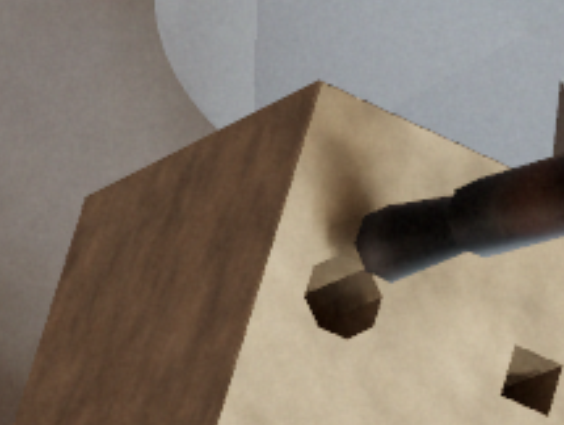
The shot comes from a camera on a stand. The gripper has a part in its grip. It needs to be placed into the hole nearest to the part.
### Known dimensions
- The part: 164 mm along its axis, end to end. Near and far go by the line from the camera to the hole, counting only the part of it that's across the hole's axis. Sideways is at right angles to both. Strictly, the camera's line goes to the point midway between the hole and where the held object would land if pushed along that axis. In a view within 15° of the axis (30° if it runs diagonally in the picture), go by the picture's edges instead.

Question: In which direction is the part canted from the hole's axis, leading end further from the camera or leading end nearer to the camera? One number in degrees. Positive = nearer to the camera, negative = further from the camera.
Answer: -3

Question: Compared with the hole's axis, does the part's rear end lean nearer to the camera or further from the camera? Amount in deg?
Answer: nearer, 3°

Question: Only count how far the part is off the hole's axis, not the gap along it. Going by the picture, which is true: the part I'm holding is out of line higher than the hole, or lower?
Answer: higher

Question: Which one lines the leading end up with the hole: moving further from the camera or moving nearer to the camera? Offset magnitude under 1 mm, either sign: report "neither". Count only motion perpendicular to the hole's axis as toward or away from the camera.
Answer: nearer

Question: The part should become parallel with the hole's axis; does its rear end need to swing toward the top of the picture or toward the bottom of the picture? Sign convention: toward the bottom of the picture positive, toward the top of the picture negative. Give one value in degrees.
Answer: -3

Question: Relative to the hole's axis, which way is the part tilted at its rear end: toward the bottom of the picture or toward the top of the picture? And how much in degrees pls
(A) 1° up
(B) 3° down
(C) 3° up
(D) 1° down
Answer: B

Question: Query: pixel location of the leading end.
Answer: (384, 245)

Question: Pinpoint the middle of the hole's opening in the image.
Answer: (343, 296)

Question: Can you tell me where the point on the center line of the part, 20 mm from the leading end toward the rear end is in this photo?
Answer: (482, 217)

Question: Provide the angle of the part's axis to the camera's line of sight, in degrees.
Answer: 26°

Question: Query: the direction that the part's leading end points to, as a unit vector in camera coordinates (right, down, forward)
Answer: [-0.39, 0.09, 0.92]

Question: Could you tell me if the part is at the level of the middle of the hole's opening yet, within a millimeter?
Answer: no

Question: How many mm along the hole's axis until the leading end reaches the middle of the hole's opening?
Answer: 6 mm

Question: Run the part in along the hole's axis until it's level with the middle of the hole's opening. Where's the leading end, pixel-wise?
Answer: (356, 257)
